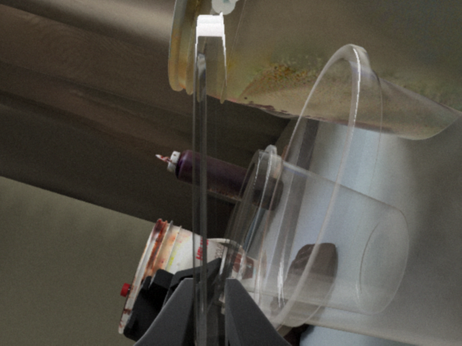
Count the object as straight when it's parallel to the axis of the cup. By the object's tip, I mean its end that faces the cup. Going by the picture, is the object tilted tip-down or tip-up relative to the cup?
tip-up
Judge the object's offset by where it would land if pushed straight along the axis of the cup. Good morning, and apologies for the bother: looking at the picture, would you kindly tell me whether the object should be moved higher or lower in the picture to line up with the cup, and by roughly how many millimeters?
Higher, by 12.9 mm
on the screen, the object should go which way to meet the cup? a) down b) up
b
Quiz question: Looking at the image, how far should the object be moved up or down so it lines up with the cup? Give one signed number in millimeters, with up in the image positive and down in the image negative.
+12.9 mm
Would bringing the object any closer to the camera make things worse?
Yes
